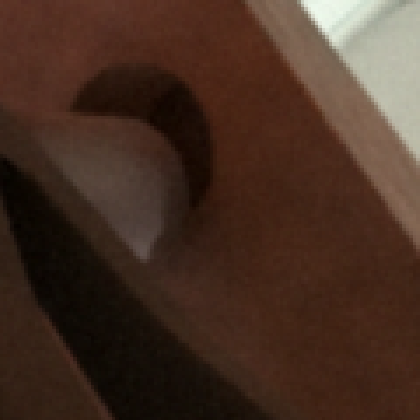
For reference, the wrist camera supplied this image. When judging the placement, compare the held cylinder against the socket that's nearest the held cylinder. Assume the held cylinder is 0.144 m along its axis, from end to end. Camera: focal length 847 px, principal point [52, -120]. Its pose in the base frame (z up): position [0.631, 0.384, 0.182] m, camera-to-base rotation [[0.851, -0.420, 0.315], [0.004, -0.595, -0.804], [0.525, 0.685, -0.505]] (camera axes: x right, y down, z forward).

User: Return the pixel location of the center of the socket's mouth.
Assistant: [135, 146]
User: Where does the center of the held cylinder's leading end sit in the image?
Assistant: [122, 188]
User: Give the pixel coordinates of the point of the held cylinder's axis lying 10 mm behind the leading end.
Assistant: [97, 191]
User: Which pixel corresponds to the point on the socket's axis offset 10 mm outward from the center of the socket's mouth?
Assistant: [109, 148]
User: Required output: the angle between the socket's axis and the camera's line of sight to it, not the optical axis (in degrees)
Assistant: 24
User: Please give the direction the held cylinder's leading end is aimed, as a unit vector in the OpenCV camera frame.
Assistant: [0.44, 0.27, 0.85]
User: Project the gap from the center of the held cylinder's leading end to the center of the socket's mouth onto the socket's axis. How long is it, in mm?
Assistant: 4 mm
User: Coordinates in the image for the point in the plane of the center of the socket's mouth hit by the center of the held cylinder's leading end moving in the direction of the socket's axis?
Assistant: [132, 187]
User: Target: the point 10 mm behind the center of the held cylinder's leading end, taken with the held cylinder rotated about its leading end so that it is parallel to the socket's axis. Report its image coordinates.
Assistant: [94, 192]
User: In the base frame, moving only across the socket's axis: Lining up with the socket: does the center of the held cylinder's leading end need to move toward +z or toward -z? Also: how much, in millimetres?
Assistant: 5 mm -z
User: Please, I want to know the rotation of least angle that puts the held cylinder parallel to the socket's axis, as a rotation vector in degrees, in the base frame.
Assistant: [-1, 0, 3]
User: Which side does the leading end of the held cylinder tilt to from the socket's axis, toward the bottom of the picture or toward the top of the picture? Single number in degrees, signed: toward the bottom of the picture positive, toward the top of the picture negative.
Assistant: 1
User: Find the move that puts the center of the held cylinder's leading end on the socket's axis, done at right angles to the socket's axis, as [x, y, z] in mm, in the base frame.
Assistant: [3.6, 2.6, -4.7]
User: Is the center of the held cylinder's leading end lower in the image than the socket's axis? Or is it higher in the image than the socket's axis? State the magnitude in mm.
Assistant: 6 mm lower
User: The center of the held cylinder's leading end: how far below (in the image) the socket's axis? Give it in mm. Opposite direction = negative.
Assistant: 6
